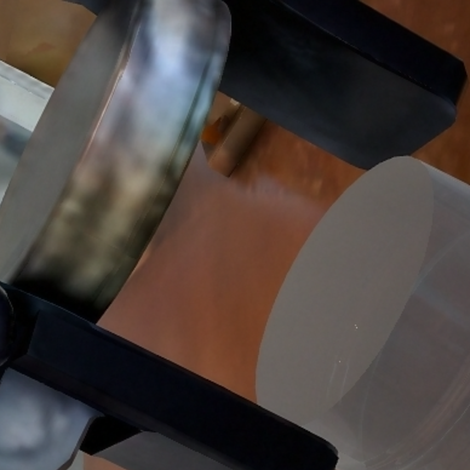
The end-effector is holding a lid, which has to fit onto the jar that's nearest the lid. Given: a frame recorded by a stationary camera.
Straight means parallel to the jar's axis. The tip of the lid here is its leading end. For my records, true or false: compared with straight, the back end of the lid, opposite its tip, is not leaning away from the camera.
False

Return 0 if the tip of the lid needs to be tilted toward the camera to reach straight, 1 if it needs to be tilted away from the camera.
1

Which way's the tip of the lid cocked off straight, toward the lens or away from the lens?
Toward
